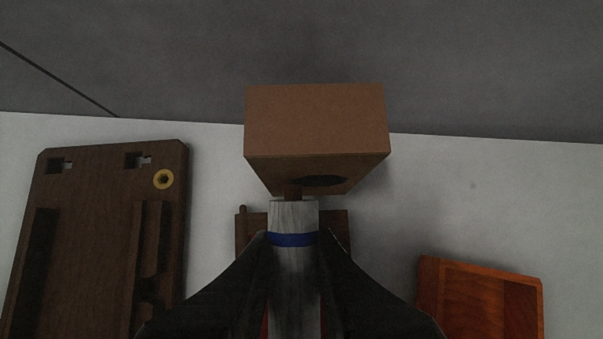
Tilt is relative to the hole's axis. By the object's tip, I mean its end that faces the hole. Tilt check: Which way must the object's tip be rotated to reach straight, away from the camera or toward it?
The tip must be rotated 10° away from the camera.
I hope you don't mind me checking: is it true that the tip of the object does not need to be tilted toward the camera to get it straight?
Yes
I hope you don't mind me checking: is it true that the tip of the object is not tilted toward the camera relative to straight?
No
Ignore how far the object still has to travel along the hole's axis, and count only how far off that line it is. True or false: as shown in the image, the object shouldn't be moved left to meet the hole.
True
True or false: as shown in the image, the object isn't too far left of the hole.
False
